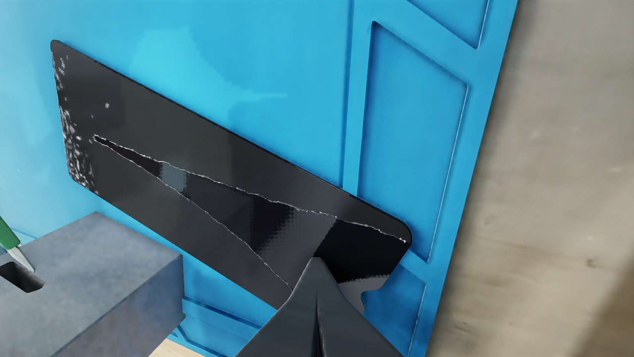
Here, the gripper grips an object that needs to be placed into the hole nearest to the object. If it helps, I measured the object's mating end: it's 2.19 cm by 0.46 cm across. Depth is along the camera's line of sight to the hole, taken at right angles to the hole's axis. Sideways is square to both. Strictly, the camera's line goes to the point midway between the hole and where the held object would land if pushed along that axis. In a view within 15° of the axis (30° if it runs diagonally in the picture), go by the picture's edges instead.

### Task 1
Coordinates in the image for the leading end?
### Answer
[25, 266]

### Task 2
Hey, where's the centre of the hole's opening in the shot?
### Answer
[20, 277]

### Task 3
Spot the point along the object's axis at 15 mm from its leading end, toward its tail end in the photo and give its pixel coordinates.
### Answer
[6, 242]

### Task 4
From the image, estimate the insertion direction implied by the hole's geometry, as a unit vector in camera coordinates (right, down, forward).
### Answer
[-0.19, 0.86, 0.47]

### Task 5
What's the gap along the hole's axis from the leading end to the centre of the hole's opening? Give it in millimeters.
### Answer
4.2 mm

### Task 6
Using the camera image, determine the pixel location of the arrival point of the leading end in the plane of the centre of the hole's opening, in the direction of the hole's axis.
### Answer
[28, 273]

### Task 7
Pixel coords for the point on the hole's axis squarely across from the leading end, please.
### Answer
[17, 269]

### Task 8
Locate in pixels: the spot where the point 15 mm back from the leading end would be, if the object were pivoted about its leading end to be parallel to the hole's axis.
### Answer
[14, 238]

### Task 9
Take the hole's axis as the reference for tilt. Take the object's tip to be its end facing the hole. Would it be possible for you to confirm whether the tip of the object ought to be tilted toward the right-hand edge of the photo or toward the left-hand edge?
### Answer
It ought to be tilted toward the left-hand edge.

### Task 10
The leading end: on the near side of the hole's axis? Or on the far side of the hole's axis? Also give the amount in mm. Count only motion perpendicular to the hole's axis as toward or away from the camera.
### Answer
Far side, 0.6 mm

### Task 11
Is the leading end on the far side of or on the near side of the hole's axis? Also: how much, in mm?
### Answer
Far side, 0.6 mm

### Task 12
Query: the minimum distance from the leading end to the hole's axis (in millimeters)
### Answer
2.6 mm
